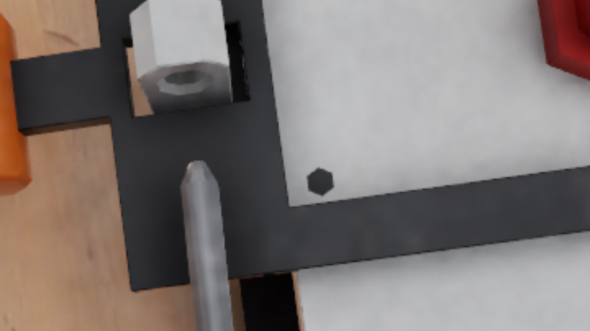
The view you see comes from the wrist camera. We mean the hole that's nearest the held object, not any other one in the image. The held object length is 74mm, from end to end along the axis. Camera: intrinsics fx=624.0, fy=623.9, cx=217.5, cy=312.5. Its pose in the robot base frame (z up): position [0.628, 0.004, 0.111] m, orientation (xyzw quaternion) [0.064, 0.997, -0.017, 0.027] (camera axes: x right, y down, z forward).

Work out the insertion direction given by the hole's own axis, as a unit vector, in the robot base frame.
[0.00, -1.00, 0.01]
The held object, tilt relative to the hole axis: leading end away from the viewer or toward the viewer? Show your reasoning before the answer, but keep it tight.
If it were straight, the held object would be seen about 75° from end-on
It's seen about 72° from end-on
Its rear end leans 75 - 72 = 3° toward the viewer, so its leading end points away from the viewer
=> away
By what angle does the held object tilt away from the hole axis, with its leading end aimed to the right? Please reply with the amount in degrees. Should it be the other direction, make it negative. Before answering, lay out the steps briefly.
Leading end at (197, 162)
20 mm back along its center line: (209, 282)
If it were straight, that would be at (212, 283)
The difference has a component of 3.1 px to the left
At about 6.14 px/mm, that's 3.1 / 6.14 = 0.5 mm
Its rear end leans asin(0.5 / 20) = 1° that way, so its leading end points to the right
=> +1
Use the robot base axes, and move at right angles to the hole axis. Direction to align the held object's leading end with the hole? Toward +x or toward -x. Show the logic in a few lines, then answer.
Move to the right ≈ -0.2 mm, along [-1.00, 0.00, -0.05]
Move away from the viewer ≈ 8.2 mm, along [0.05, -0.01, -1.00]
x: -0.2 × -1.0 + 8.2 × 0.05 = 0.6 mm
=> +x
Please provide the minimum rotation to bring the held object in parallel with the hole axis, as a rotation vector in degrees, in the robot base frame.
[-3, 0, 1]
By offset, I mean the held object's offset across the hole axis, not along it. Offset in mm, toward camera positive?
8.2 mm
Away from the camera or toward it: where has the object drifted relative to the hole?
Toward it
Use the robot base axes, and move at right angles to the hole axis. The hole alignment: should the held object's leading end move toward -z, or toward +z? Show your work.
Move to the right ≈ -0.2 mm, along [-1.00, 0.00, -0.05]
Move away from the viewer ≈ 8.2 mm, along [0.05, -0.01, -1.00]
z: -0.2 × -0.05 + 8.2 × -1.0 = -8.2 mm
=> -z
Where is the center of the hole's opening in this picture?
(185, 82)
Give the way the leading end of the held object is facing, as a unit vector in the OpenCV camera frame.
[-0.10, -0.99, 0.07]
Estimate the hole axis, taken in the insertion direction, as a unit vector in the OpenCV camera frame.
[-0.13, -0.99, 0.03]
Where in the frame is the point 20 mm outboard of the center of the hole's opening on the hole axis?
(200, 193)
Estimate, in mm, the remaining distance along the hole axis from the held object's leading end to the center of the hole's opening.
16.7 mm
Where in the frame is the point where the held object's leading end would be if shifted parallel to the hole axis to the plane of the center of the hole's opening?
(184, 62)
